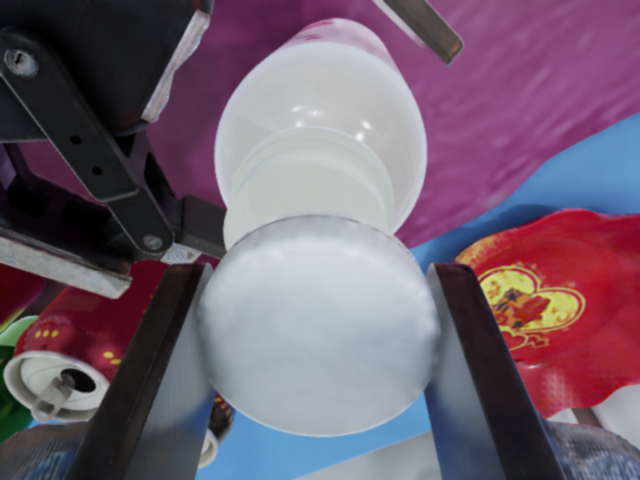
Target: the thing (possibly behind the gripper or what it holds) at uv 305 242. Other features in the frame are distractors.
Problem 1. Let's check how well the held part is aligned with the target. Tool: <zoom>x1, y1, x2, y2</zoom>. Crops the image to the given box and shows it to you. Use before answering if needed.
<zoom>110, 40, 440, 370</zoom>
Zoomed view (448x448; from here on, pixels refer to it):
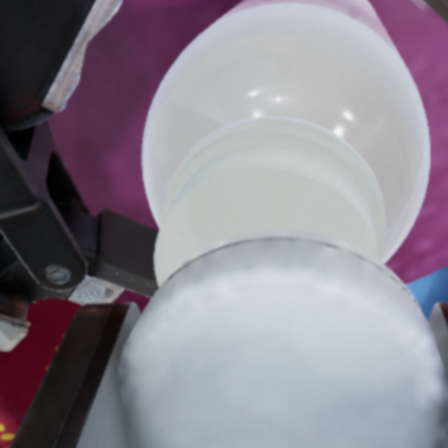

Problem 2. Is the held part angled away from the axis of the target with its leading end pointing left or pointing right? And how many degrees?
Right, 1°

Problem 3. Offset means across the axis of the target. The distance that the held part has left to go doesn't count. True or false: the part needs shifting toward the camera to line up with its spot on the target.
True

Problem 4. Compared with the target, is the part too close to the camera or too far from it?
Too far

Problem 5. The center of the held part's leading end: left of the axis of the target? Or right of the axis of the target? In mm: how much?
Right, 4.2 mm

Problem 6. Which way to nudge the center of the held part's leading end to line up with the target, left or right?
Left

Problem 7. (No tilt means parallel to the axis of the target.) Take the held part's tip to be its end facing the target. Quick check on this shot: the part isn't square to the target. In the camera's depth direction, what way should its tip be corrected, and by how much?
Toward the camera, 7°

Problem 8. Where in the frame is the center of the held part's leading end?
[284, 366]

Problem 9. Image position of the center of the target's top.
[265, 274]

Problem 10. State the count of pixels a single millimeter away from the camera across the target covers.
5.4

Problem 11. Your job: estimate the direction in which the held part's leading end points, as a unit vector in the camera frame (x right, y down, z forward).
[0.05, -0.41, 0.91]

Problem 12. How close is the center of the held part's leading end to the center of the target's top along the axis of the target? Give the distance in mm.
15.8 mm

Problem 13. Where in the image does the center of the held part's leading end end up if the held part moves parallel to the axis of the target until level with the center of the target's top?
[289, 299]
